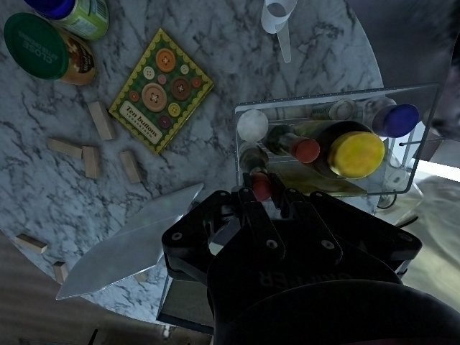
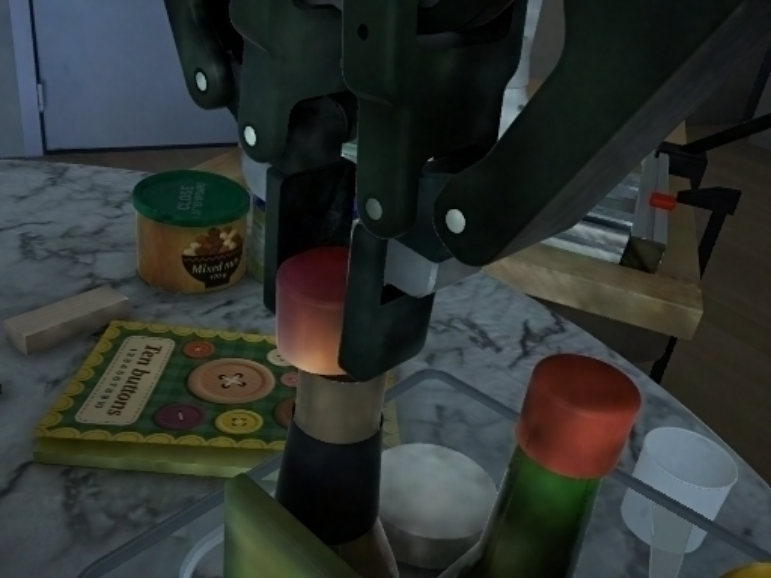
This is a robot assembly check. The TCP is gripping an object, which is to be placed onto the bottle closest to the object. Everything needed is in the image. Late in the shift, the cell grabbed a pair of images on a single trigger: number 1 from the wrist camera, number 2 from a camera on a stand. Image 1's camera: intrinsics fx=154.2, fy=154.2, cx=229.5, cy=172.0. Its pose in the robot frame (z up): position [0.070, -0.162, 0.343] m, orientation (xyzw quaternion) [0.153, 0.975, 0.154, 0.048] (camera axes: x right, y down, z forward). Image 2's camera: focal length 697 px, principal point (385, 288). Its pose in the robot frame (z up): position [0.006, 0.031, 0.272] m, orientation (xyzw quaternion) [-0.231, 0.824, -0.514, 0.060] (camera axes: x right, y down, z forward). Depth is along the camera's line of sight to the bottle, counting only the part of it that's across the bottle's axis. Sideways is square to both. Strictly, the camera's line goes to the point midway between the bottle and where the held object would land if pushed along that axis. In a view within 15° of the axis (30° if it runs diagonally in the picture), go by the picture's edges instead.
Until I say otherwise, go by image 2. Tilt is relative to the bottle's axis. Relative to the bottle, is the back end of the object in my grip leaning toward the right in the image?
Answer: No
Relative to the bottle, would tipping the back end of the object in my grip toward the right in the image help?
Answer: Yes
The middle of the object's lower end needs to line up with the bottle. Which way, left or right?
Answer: Right
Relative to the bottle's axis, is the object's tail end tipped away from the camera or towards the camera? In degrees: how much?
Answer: Towards, 5°
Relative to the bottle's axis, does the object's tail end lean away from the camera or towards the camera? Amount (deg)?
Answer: Towards, 5°
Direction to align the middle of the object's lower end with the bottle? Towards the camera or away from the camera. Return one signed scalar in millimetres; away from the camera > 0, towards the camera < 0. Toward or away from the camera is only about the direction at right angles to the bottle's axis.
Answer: -1.2
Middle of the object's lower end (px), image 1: (257, 182)
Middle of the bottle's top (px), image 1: (260, 180)
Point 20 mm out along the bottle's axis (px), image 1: (263, 187)
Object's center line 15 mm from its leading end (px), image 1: (259, 189)
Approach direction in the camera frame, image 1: [0.05, -0.31, 0.95]
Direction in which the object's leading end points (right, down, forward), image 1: [0.01, -0.41, 0.91]
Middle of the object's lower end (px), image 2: (330, 341)
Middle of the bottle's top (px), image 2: (345, 356)
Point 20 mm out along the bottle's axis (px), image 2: (355, 281)
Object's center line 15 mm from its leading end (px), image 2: (333, 288)
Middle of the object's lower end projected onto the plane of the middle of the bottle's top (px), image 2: (328, 351)
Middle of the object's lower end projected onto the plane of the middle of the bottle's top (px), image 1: (257, 181)
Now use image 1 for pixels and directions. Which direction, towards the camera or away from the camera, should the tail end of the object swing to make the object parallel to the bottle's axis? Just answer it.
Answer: Towards
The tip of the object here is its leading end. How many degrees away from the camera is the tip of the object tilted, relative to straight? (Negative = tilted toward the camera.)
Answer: -6°
